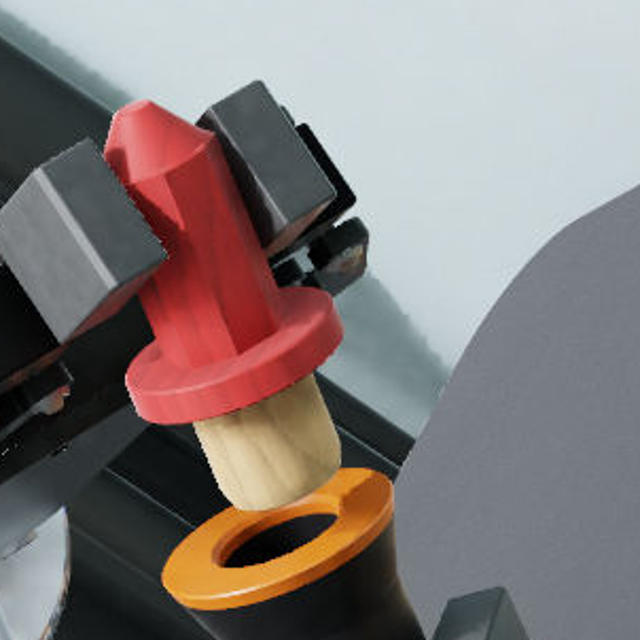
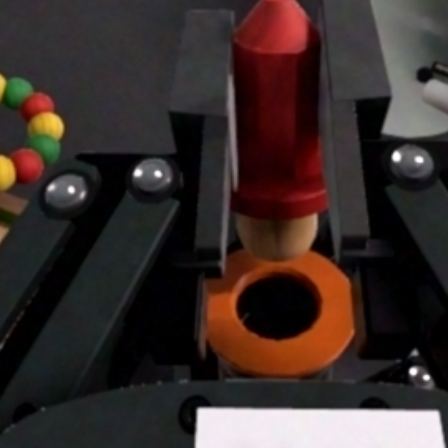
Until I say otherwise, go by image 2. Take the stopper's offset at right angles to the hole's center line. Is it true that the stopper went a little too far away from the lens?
Yes
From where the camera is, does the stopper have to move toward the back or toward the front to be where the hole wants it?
front
